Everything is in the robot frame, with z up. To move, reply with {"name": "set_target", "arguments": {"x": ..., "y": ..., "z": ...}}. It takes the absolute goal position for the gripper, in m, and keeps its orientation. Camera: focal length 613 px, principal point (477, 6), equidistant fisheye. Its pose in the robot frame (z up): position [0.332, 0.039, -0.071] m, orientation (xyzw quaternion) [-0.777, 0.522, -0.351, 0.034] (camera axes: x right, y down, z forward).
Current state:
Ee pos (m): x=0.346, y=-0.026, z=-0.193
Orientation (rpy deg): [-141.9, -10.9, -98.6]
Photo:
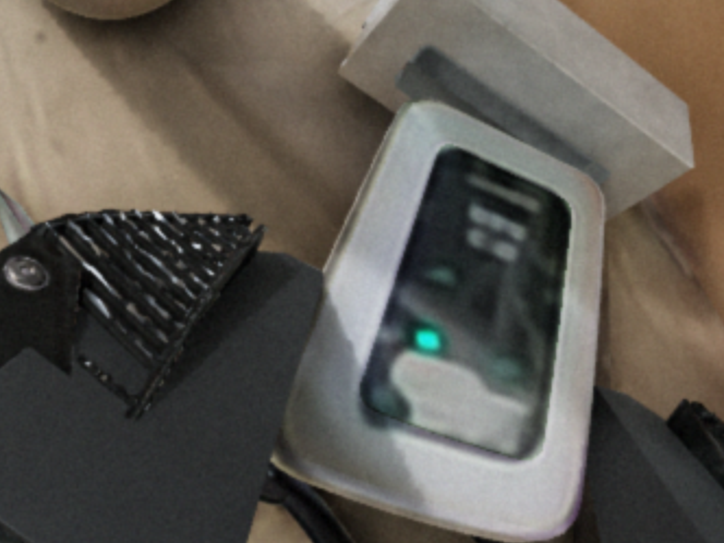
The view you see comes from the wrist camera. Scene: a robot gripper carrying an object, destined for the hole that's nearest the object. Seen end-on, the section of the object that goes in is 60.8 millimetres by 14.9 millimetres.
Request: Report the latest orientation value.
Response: [-141.9, -10.9, -98.6]

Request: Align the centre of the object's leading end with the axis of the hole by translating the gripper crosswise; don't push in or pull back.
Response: {"name": "set_target", "arguments": {"x": 0.348, "y": -0.023, "z": -0.188}}
